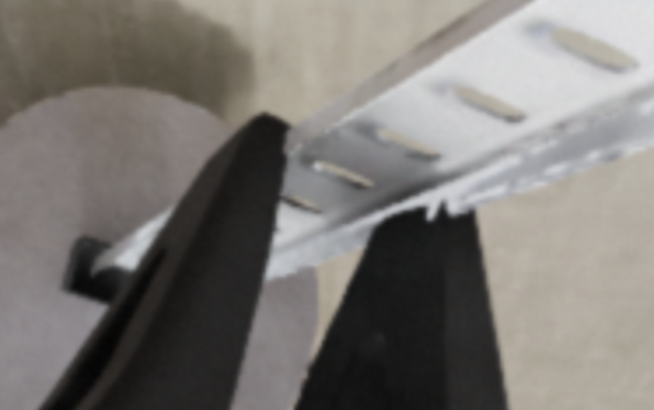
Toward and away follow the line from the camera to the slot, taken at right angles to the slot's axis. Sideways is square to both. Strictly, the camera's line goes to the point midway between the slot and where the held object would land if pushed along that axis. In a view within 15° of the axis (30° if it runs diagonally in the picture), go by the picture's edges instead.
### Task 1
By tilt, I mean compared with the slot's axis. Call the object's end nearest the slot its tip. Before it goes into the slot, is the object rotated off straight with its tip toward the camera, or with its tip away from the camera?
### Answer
It's rotated with its tip away from the camera.
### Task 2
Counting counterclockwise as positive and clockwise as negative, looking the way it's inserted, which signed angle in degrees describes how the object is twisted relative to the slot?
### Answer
-4°
